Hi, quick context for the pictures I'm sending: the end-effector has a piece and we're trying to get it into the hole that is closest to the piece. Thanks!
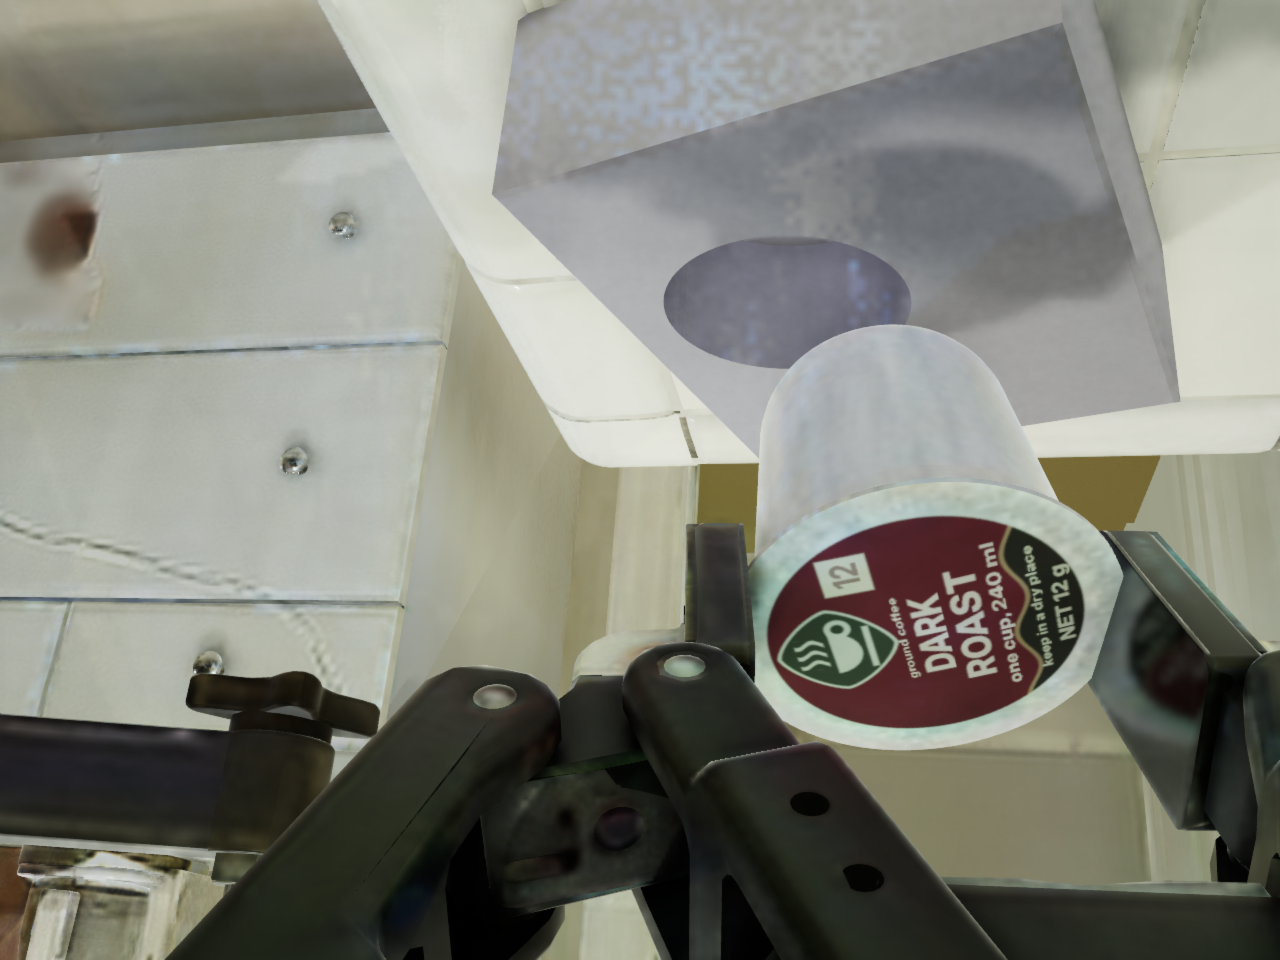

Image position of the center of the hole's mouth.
[785, 308]
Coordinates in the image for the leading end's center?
[879, 413]
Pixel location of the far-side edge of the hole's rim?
[788, 368]
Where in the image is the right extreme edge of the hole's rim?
[911, 307]
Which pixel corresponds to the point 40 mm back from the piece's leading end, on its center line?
[915, 597]
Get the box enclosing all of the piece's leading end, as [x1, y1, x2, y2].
[766, 319, 993, 497]
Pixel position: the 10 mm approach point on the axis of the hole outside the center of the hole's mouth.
[784, 357]
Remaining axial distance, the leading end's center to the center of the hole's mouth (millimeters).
25.6 mm
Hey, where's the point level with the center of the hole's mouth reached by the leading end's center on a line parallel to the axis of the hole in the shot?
[878, 276]
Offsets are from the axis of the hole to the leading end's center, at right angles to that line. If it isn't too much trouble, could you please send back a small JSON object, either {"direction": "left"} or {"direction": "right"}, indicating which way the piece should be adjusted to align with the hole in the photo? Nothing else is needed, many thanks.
{"direction": "left"}
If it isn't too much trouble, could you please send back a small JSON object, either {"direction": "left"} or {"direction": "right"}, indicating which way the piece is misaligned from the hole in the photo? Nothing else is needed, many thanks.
{"direction": "right"}
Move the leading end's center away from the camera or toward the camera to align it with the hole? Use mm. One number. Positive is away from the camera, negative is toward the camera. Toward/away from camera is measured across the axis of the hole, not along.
+9.5
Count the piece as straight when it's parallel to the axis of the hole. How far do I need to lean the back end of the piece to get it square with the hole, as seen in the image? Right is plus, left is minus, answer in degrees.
-6°
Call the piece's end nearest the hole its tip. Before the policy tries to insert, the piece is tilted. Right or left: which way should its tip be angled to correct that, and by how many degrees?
Right, 6 degrees
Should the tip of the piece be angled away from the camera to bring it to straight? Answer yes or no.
no
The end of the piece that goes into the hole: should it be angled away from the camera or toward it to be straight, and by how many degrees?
Toward the camera, 25°
